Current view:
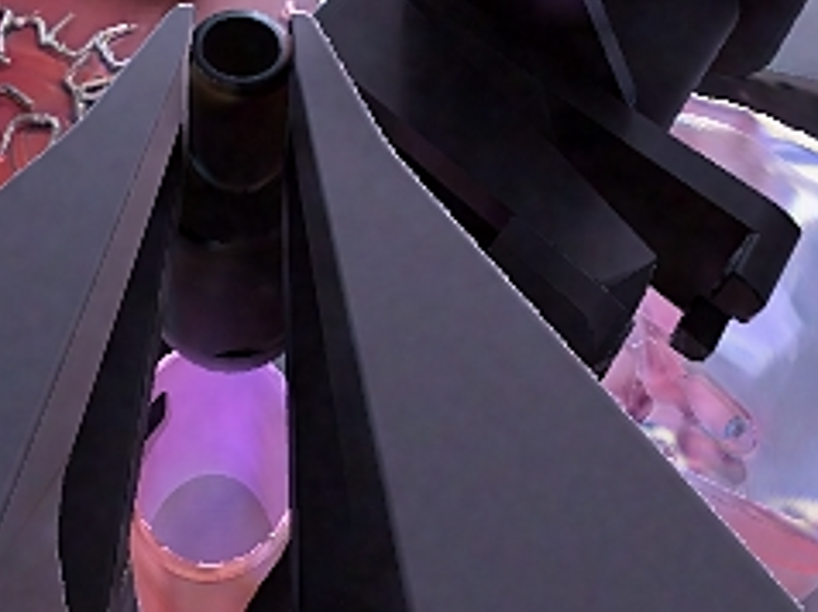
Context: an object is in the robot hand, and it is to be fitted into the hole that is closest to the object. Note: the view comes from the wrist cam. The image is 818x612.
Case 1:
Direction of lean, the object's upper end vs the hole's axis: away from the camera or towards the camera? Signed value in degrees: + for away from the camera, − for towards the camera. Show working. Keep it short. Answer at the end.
If it were straight, the object would be seen about 26° from end-on
It's seen about 29° from end-on
Its upper end leans 29 - 26 = 3° away from the camera, so its leading end points towards the camera
Answer: 3
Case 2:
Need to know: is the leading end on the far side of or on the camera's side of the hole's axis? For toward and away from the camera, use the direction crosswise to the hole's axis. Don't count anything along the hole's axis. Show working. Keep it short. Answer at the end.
Leading end at (230, 279), hole at (214, 445)
Gap along the axis ≈ 24.9 mm
Pushed straight in, it lands at (227, 352)
Its miss has a component of 92.9 px away from the camera
Scale that way ≈ 7.0 px/mm
Offset = 92.9 / 7.0 = 13.3 mm
Answer: Far side
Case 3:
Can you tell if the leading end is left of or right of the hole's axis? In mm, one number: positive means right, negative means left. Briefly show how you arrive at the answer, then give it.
Leading end at (230, 279), hole at (214, 445)
Gap along the axis ≈ 24.9 mm
Pushed straight in, it lands at (227, 352)
Its miss has a component of 10.9 px right
Scale that way ≈ 5.79 px/mm
Offset = 10.9 / 5.79 = 1.9 mm
Answer: 1.9
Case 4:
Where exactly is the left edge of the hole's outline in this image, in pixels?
(129, 442)
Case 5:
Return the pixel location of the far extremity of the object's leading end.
(231, 199)
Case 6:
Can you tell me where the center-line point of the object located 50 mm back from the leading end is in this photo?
(240, 60)
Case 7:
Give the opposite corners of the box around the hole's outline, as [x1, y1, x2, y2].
[130, 349, 297, 562]
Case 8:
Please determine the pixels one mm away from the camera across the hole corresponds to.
7.7
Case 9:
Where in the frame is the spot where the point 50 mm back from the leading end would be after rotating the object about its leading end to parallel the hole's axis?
(237, 74)
